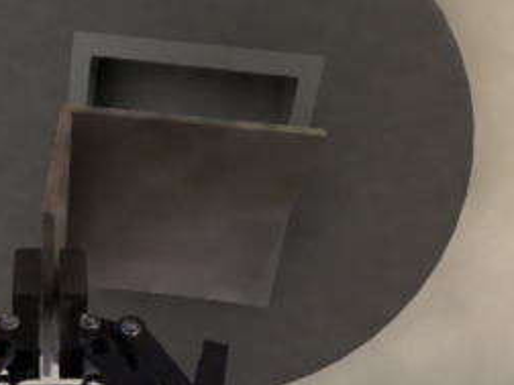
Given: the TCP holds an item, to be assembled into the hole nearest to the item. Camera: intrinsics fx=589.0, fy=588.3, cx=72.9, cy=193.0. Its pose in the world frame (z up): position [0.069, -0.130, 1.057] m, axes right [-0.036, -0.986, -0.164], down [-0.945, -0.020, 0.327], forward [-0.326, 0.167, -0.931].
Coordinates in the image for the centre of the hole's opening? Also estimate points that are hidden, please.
[175, 176]
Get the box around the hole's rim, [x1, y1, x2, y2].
[71, 55, 299, 288]
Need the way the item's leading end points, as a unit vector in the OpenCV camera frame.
[0.10, -0.72, 0.69]
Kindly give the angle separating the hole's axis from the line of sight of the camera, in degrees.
17 degrees
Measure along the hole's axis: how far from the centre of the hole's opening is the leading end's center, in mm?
Hard to tell at this size: about 29 to 53 mm. A closer look would help.
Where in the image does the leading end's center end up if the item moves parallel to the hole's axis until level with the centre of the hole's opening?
[170, 174]
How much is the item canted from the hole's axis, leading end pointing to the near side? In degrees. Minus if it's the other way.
27
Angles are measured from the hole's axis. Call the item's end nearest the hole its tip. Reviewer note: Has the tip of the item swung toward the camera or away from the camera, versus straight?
The tip has swung 27° toward the camera.
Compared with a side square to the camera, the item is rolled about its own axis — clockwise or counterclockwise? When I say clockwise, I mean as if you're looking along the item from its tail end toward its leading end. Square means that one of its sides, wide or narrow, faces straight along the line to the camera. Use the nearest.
Clockwise
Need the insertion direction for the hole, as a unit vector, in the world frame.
[0.00, 0.00, -1.00]
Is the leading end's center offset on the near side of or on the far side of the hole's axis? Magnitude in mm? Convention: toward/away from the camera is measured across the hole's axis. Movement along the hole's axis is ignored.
Near side, 0.9 mm
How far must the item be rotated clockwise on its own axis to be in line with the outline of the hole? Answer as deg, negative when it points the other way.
-1
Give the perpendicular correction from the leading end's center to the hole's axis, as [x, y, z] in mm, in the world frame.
[-0.9, -2.0, 0.0]
